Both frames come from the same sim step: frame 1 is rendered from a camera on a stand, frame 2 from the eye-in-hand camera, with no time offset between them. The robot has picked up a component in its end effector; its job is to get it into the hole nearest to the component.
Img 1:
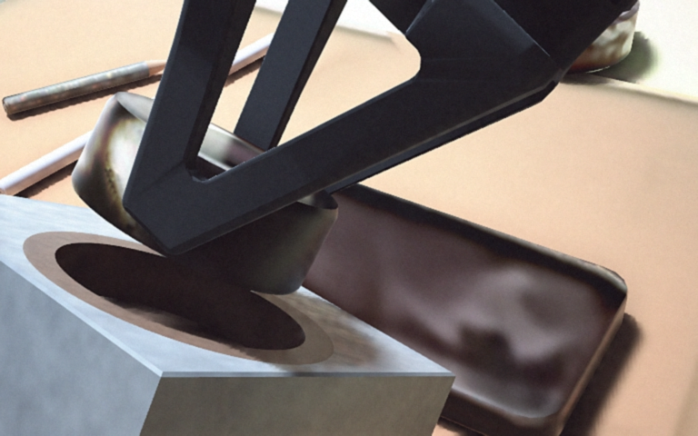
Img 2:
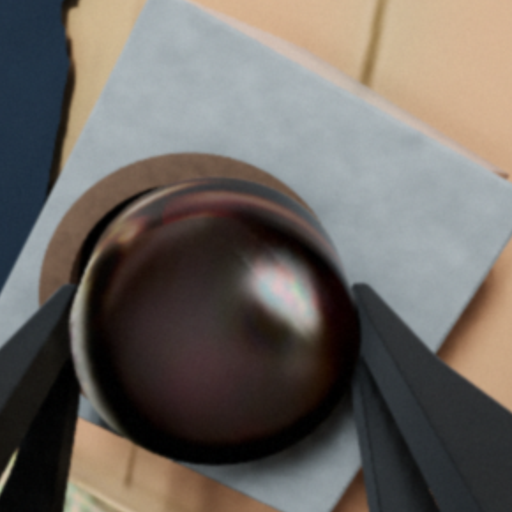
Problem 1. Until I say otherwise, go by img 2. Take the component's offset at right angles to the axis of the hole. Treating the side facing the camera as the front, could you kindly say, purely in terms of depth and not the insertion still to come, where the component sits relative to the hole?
In front of it
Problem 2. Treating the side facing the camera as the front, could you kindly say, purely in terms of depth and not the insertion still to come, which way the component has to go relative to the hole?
Toward the back
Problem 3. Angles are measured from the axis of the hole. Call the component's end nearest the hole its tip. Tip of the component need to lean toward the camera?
No
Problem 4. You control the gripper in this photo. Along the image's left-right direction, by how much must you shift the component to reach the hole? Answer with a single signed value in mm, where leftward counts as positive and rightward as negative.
+5.2 mm
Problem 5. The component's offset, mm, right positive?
5.2 mm
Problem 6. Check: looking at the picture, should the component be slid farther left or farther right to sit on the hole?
Farther left
